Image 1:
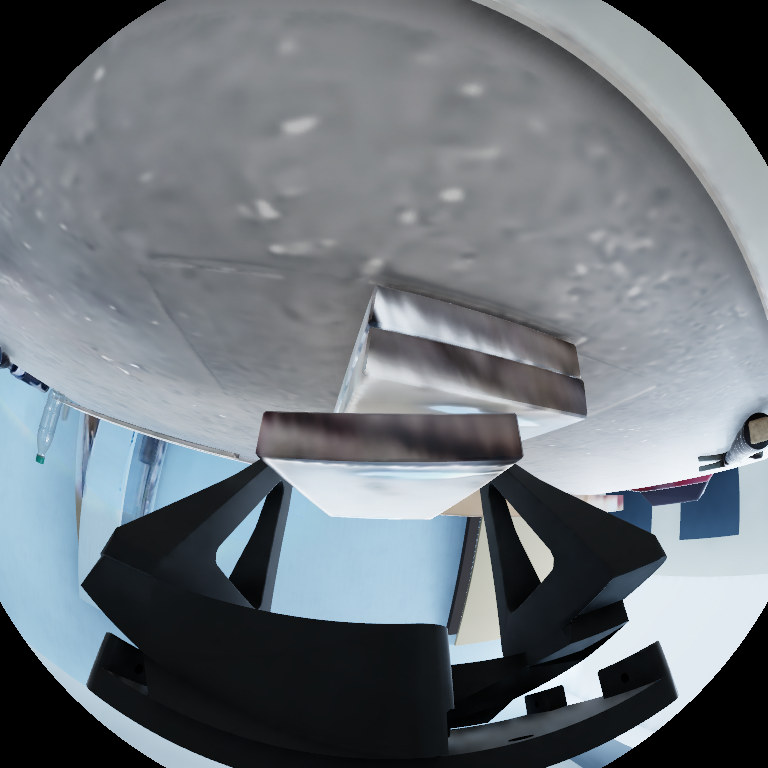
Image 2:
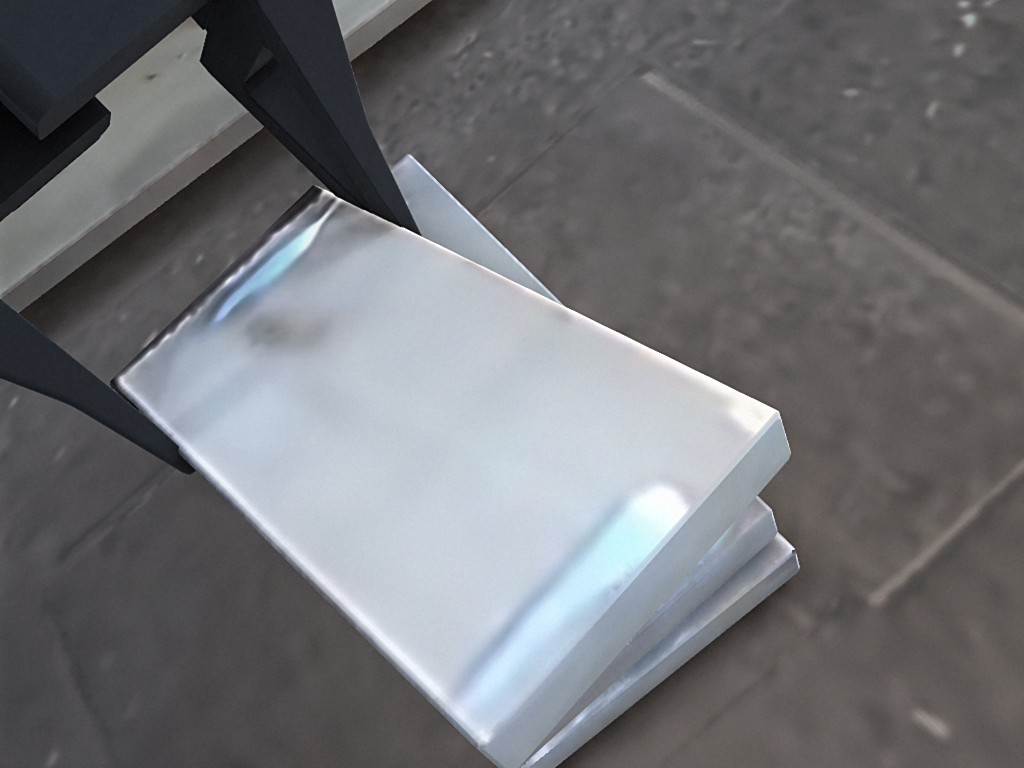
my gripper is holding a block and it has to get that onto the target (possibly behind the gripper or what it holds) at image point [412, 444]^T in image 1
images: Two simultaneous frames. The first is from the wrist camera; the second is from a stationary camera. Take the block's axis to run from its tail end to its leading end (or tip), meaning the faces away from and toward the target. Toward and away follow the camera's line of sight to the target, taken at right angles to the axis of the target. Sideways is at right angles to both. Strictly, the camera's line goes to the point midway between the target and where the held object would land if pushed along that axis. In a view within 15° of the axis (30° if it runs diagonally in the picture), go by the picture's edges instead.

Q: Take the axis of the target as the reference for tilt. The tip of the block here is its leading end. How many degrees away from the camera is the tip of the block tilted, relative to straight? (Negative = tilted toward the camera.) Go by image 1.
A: 9°

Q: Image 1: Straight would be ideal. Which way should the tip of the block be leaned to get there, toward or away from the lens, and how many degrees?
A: Toward the lens, 9°

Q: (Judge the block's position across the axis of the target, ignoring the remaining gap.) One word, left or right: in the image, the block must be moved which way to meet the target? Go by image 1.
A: right

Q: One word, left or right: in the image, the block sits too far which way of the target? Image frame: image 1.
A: left

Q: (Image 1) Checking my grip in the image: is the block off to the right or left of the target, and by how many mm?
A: Left, 12.6 mm

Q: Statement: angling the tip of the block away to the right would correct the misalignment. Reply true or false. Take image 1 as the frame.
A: true

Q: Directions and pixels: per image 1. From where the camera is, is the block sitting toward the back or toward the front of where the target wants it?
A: back
